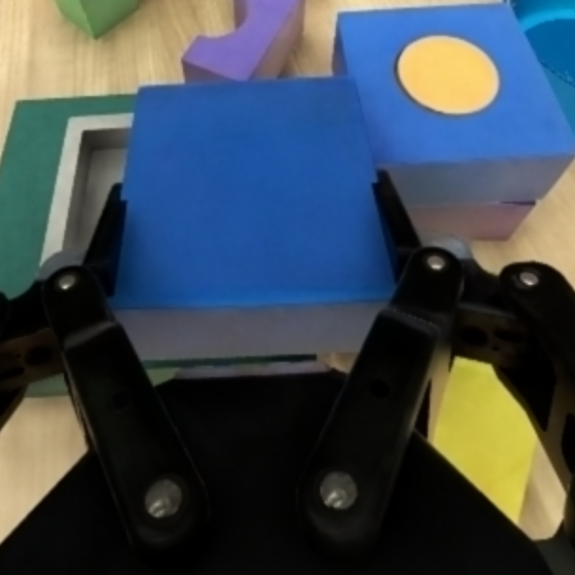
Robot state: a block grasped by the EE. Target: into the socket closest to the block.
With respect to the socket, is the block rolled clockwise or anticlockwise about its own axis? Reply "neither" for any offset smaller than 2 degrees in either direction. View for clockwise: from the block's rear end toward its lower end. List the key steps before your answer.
Across its lower end, its midline runs from (144, 241) to (363, 230)
Matched to the socket, that would run from (144, 242) to (363, 230)
So it's rolled about 0°
=> neither
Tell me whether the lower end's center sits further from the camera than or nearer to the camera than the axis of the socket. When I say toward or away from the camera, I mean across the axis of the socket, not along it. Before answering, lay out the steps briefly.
Lower end at (253, 236), socket at (165, 210)
Gap along the axis ≈ 27.4 mm
Pushed straight in, it lands at (256, 264)
Its miss has a component of 78.2 px nearer to the camera
Scale that way ≈ 2.47 px/mm
Offset = 78.2 / 2.47 = 31.7 mm
=> nearer
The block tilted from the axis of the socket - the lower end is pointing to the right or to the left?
left
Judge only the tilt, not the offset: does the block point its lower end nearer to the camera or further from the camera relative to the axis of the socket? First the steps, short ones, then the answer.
If it were straight, the block would be seen about 22° from end-on
It's seen about 29° from end-on
Its rear end leans 29 - 22 = 7° further from the camera, so its lower end points nearer to the camera
=> nearer
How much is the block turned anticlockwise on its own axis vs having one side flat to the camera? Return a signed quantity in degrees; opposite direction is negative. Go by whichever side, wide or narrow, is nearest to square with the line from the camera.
-2
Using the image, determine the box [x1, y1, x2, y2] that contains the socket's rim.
[48, 118, 271, 325]
